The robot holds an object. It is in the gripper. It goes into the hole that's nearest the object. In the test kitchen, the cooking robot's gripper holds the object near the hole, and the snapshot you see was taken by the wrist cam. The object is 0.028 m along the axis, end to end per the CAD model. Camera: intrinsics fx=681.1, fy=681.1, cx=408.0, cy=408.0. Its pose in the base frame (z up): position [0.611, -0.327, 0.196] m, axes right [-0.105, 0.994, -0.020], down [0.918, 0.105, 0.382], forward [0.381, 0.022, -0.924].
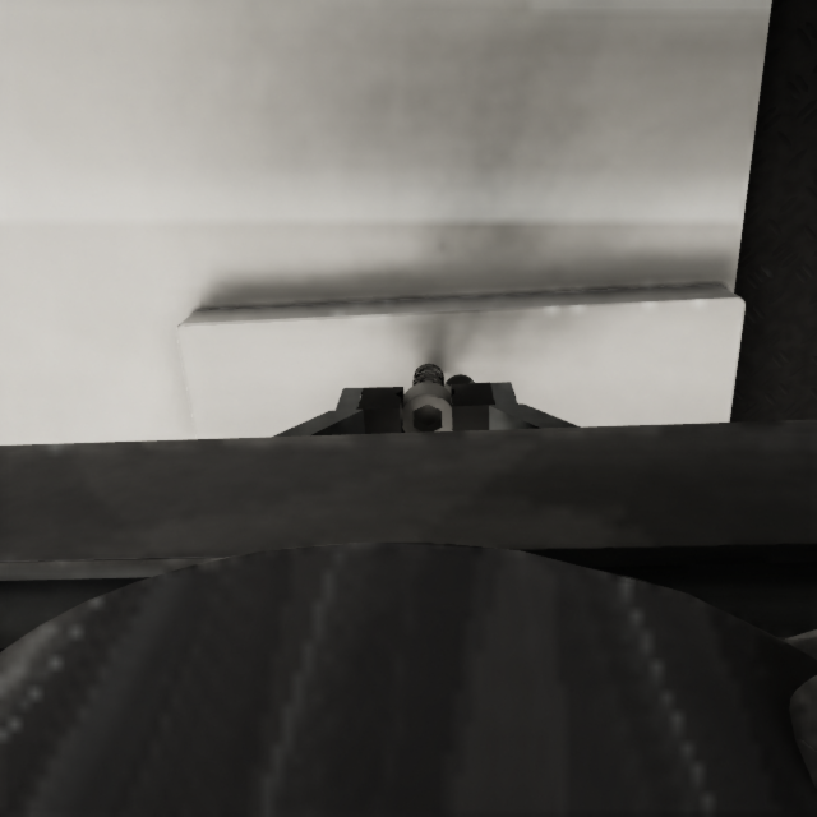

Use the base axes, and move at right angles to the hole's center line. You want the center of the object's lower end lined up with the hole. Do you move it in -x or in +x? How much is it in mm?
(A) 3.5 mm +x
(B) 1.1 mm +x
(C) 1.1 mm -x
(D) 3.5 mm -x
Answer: A
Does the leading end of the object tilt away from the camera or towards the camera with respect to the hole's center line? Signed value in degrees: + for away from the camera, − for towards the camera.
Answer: 0
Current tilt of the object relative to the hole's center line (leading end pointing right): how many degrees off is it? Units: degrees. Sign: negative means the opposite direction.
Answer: 1
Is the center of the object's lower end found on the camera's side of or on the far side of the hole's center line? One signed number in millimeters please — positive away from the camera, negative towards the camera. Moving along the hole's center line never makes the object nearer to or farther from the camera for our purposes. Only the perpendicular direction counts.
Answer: -5.3
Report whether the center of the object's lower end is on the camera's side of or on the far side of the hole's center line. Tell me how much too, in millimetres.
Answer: Camera's side, 5.3 mm
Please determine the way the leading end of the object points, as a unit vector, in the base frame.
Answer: [-0.01, 0.02, -1.00]
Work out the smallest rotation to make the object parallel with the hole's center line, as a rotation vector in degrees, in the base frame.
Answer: [-1, -1, 0]
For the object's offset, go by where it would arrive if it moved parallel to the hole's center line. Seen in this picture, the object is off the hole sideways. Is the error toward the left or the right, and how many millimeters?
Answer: Toward the left, 8.3 mm
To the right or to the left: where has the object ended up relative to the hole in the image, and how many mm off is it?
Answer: To the left, 8.3 mm
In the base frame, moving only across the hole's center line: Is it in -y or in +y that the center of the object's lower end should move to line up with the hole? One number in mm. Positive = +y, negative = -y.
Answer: 9.2
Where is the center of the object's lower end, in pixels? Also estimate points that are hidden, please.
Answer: (428, 377)
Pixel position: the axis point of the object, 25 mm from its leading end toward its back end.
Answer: (427, 413)
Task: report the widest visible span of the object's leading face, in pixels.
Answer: 31 px
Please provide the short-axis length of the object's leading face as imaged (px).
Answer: 29 px
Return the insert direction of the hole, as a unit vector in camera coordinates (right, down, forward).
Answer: [0.02, -0.38, 0.92]
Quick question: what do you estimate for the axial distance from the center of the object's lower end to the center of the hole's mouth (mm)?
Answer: 2.1 mm
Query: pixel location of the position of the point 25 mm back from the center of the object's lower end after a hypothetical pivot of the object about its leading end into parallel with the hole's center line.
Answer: (429, 413)
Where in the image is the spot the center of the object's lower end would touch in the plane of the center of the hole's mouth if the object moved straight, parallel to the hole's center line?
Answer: (428, 374)
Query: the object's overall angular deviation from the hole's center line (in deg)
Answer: 1 degree
